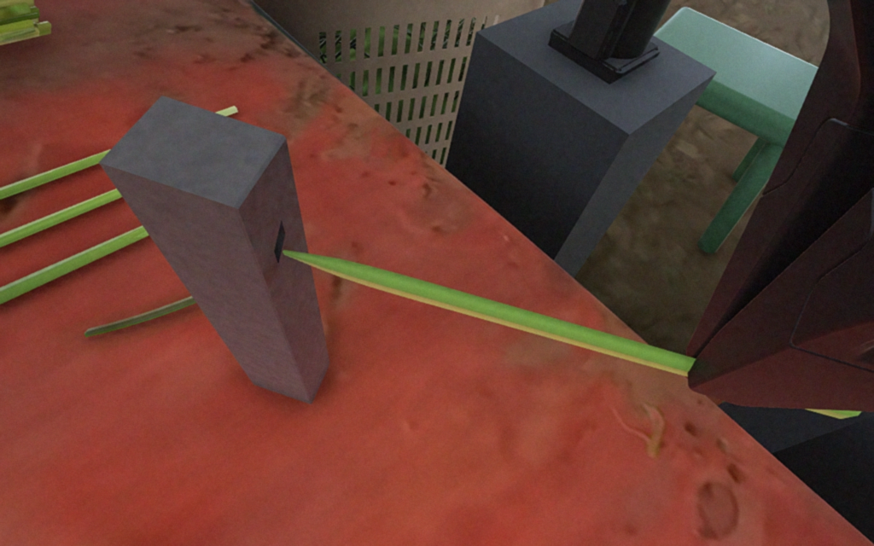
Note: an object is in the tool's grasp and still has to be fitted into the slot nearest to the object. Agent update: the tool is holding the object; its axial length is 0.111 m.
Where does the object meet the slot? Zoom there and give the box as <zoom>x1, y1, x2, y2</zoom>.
<zoom>220, 120, 420, 320</zoom>
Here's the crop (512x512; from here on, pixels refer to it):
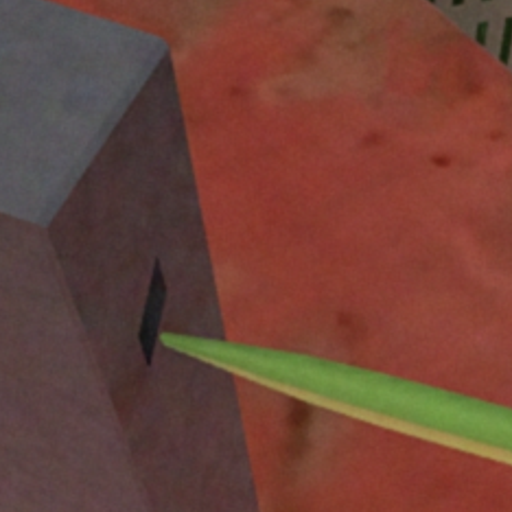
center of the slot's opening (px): [152, 313]
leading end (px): [159, 337]
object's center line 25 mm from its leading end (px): [461, 423]
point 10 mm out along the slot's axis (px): [274, 354]
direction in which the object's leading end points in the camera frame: [-0.96, -0.27, 0.10]

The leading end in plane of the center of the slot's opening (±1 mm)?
yes
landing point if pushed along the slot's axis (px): [154, 335]

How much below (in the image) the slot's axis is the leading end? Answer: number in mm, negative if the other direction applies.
1.6

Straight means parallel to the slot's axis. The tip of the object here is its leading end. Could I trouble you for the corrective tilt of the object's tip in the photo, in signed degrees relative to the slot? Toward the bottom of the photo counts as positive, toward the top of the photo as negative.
-3°

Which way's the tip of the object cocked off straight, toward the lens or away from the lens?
Away

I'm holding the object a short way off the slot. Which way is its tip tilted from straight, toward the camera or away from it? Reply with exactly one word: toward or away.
away

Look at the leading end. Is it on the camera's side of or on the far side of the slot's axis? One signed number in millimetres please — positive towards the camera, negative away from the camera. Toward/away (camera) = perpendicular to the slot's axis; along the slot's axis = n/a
-1.8
